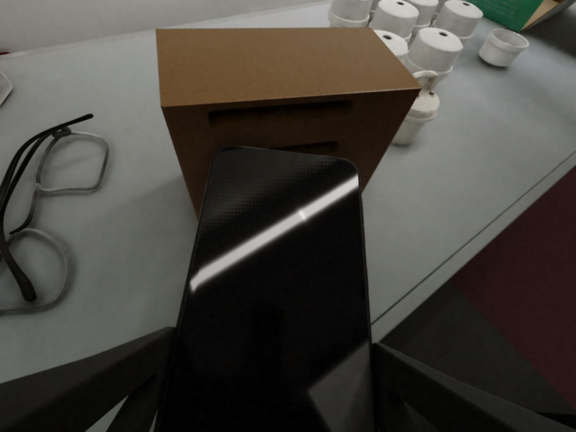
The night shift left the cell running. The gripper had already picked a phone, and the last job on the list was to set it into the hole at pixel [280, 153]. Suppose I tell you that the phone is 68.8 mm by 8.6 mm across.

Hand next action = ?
Swing the phone's back end 20 degrees right, pivoting on its leading end. Shift the phone 3.4 mm left and 12.0 mm away from the camera. Then guide it straight in.
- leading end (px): (288, 155)
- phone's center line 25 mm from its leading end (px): (285, 201)
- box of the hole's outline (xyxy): [213, 140, 341, 167]
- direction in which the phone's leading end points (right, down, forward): [0.06, -0.90, 0.43]
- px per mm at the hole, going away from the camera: 1.3
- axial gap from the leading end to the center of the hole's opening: 13.7 mm
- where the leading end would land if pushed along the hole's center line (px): (281, 135)
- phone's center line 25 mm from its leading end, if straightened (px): (304, 197)
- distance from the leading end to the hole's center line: 12.5 mm
